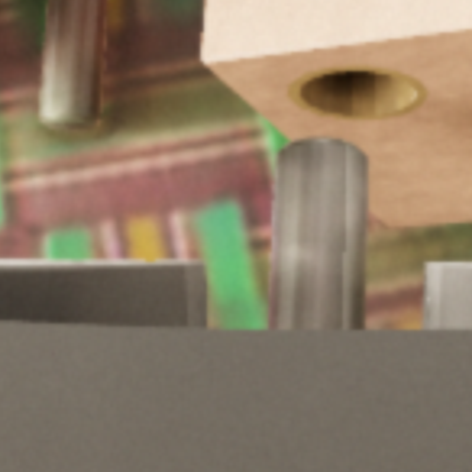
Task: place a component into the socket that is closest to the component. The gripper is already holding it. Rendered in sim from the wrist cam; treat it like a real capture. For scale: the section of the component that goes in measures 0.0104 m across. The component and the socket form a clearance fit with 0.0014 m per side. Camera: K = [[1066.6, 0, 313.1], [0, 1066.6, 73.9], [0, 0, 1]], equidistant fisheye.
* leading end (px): (322, 147)
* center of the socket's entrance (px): (357, 94)
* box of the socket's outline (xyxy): [299, 71, 416, 115]
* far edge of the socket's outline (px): (356, 116)
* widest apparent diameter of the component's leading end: 92 px
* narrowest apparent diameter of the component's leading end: 29 px
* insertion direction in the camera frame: [0.04, -0.91, 0.40]
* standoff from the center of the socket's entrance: 7 mm
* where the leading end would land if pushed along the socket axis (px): (324, 92)
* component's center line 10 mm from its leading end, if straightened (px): (319, 235)
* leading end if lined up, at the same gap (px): (356, 150)
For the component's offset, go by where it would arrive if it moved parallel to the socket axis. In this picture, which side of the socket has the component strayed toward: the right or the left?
It has strayed toward the left.
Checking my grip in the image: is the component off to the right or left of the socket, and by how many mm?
Left, 4 mm
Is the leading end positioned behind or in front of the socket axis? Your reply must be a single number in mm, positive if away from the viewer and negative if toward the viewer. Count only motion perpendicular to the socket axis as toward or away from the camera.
0
